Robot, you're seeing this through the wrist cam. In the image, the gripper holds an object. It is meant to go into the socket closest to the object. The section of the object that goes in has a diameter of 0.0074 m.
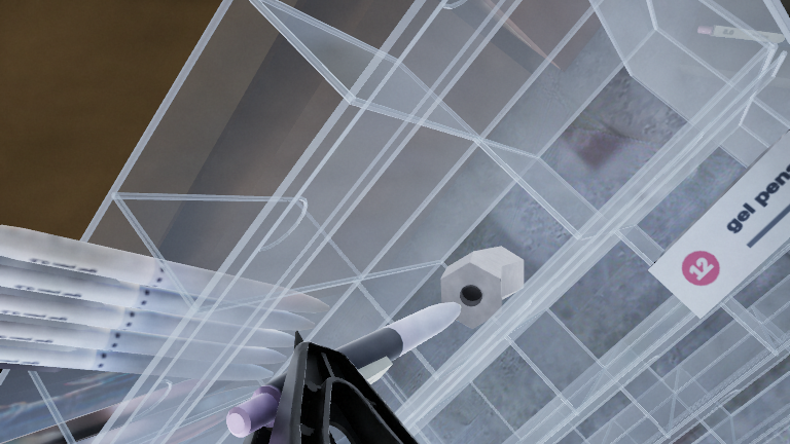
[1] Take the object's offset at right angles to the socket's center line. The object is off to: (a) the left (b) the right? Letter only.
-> a
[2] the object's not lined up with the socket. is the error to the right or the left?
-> to the left
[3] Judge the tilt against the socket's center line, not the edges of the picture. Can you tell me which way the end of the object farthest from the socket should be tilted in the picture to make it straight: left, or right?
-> Right
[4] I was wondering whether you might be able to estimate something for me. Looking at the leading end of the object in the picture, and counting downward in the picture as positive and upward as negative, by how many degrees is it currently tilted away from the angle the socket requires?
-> +4°
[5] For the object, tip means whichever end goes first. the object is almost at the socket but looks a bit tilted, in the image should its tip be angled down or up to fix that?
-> its tip should be angled up.
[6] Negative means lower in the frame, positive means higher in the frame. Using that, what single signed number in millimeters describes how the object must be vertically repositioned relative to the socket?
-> +2.2 mm
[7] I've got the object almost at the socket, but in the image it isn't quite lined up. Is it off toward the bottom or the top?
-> bottom
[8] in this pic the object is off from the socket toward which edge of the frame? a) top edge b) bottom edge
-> b
